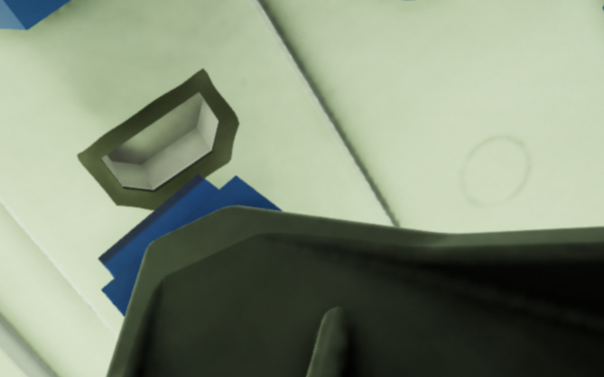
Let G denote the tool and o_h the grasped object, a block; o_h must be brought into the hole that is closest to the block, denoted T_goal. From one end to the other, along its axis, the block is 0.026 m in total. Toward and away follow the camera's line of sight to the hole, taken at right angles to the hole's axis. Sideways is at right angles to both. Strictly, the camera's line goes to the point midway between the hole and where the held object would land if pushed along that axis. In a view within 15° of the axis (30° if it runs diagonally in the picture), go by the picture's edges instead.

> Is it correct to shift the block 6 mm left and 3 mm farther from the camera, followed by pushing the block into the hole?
Not yet. That move goes the wrong way. Swing the block's tail end 11° left, pivoting on its leading end. Shift the block 6 mm right and 3 mm farther from the camera. Then push it straight in.
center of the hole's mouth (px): (166, 149)
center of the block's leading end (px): (165, 236)
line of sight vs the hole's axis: 25°
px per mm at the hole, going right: 6.4
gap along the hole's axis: 32 mm
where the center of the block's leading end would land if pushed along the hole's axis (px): (124, 147)
